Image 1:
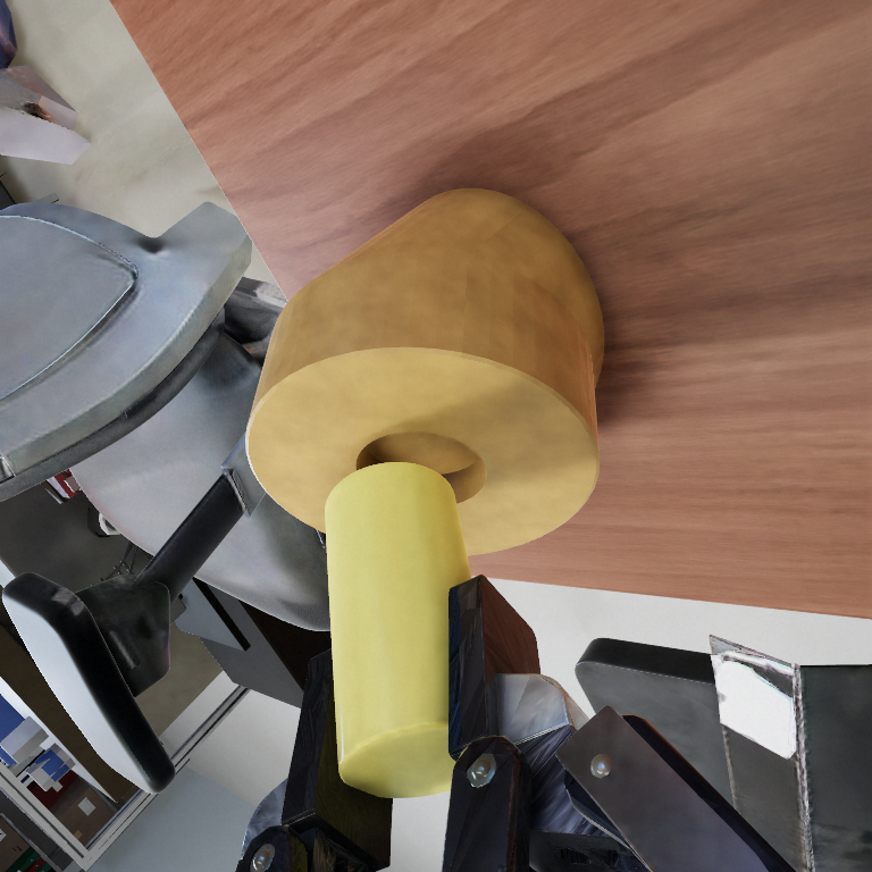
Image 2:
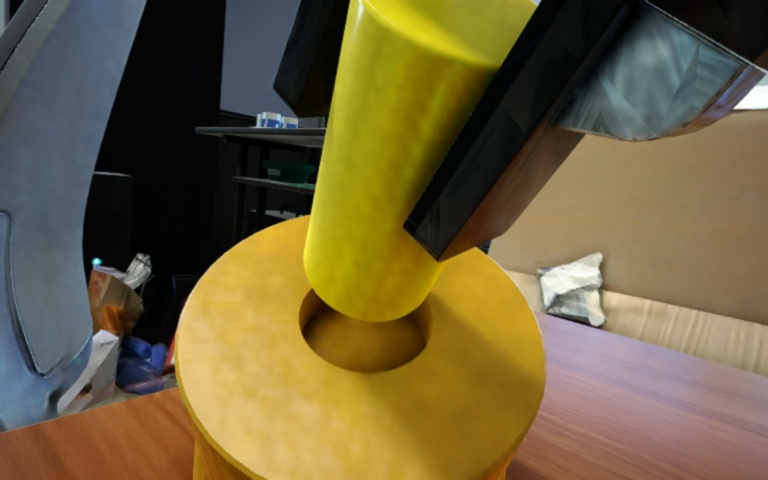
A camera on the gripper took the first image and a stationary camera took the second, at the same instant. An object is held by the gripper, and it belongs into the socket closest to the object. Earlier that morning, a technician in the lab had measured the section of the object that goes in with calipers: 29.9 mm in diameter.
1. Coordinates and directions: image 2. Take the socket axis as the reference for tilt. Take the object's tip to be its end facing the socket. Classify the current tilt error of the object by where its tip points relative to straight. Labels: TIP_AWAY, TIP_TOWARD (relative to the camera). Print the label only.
TIP_AWAY

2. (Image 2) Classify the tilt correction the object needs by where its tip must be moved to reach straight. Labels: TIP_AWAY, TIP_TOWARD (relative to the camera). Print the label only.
TIP_TOWARD

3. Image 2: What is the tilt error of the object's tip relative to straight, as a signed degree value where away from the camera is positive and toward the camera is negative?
+10°

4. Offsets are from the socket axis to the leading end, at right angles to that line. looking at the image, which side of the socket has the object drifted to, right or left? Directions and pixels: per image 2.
left

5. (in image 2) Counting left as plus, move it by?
-0.8 mm

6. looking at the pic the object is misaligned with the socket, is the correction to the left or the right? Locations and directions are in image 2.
to the right

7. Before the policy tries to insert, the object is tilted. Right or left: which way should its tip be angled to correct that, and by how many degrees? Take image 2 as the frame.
Right, 10 degrees

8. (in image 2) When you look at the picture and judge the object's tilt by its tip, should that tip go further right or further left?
The tip should go further right.

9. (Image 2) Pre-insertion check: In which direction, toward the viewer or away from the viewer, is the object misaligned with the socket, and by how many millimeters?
Away from the viewer, 6.3 mm

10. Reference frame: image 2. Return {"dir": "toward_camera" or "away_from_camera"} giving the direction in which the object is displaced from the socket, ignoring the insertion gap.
{"dir": "away_from_camera"}

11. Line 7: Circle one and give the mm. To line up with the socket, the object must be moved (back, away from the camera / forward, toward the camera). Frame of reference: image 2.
Forward, toward the camera, 6.3 mm
